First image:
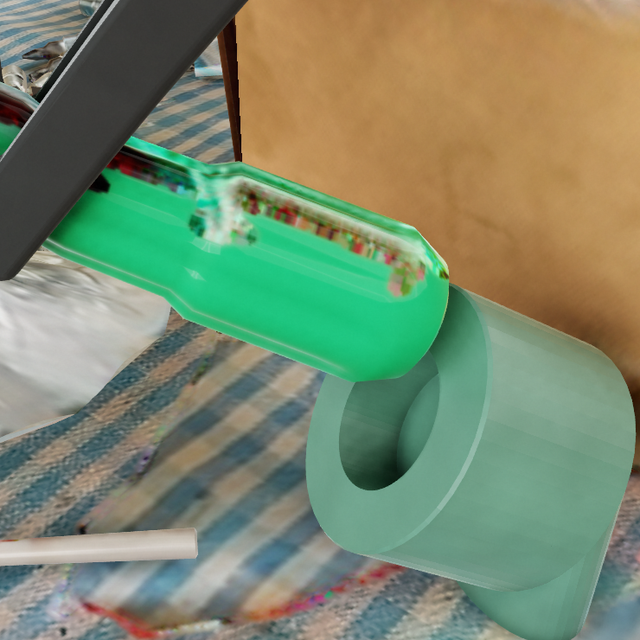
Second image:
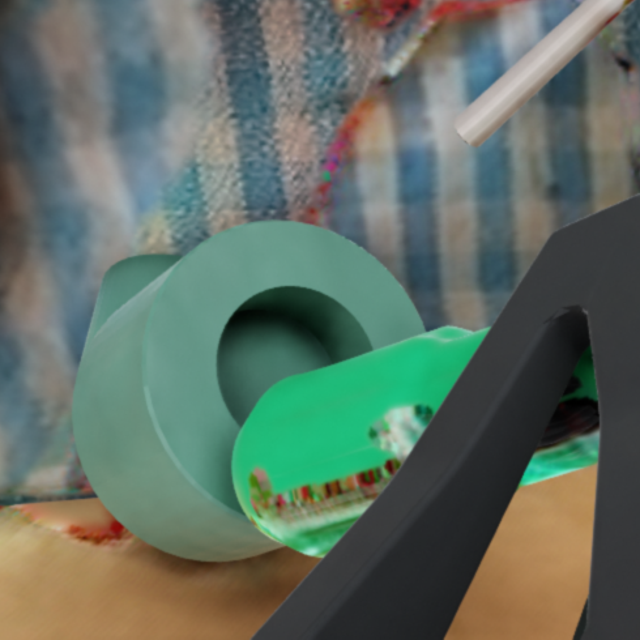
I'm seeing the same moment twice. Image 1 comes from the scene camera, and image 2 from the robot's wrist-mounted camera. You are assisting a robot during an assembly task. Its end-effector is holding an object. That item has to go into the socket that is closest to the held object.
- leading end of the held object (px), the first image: x=423, y=320
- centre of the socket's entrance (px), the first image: x=386, y=415
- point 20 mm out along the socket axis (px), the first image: x=282, y=378
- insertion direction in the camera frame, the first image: [0.86, 0.24, 0.44]
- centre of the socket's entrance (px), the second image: x=299, y=370
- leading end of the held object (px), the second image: x=285, y=476
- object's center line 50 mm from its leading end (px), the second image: x=554, y=385
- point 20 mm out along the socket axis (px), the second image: x=365, y=334
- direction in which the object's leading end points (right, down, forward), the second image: [-0.72, 0.31, 0.62]
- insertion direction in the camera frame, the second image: [-0.57, 0.31, 0.76]
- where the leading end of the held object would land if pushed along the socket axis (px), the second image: x=273, y=481
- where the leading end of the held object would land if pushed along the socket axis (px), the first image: x=442, y=327
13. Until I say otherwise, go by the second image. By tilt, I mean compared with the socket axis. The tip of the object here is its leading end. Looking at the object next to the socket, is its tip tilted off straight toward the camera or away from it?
Its tip is tilted off toward the camera.
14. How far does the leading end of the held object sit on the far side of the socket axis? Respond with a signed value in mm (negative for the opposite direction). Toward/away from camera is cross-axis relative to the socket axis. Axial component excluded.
-10.9
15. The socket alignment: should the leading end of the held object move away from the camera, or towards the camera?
away
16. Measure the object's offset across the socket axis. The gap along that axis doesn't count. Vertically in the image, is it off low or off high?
Low
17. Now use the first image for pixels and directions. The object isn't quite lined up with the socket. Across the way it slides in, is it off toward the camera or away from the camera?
toward
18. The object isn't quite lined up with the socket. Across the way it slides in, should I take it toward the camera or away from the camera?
away
